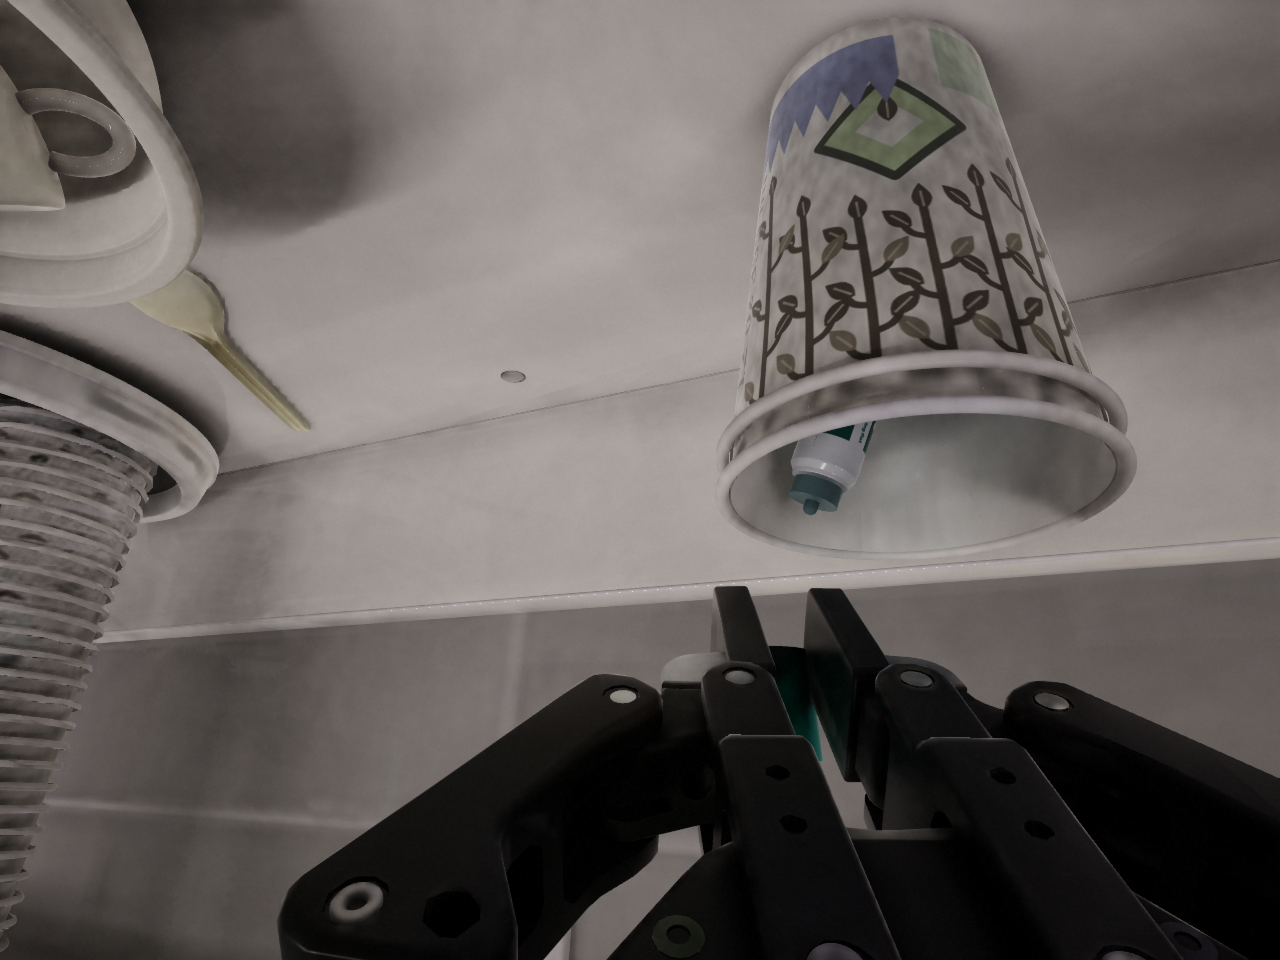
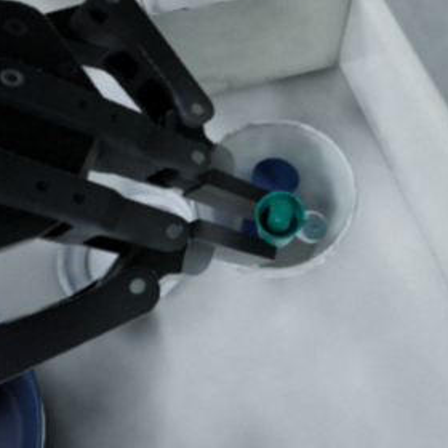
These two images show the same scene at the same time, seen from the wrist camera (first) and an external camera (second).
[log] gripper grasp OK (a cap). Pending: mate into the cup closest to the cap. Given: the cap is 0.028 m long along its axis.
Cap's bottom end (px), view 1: [773, 650]
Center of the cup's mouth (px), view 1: [909, 501]
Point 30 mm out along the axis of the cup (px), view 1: [921, 630]
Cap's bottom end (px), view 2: [276, 230]
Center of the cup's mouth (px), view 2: [277, 189]
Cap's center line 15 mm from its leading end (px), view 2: [279, 220]
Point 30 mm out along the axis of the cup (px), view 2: [276, 167]
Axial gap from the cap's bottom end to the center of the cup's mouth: 35.1 mm
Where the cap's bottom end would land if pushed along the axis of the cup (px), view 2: [276, 247]
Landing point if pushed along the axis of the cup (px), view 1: [771, 501]
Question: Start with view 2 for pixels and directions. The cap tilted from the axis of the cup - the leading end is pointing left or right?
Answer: Left
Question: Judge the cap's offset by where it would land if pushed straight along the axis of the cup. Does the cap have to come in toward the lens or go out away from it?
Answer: out
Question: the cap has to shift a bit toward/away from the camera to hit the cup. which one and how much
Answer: away, 31.4 mm
